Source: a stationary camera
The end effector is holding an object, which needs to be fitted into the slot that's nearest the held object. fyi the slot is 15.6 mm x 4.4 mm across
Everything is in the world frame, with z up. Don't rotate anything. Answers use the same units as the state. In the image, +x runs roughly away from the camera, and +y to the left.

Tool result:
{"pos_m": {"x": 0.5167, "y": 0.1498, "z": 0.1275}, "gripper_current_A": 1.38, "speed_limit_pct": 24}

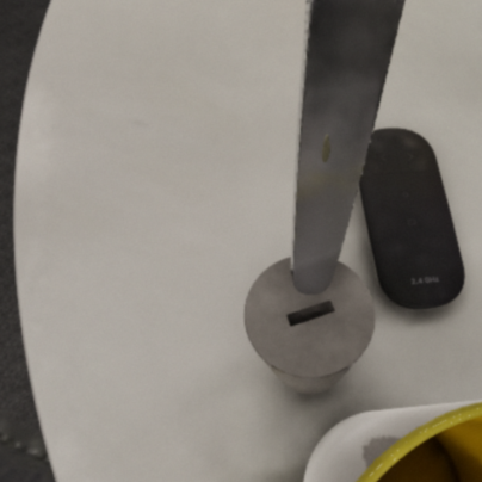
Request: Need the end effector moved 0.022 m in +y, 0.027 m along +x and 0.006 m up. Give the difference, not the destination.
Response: {"x": 0.0270, "y": 0.0220, "z": 0.0060}
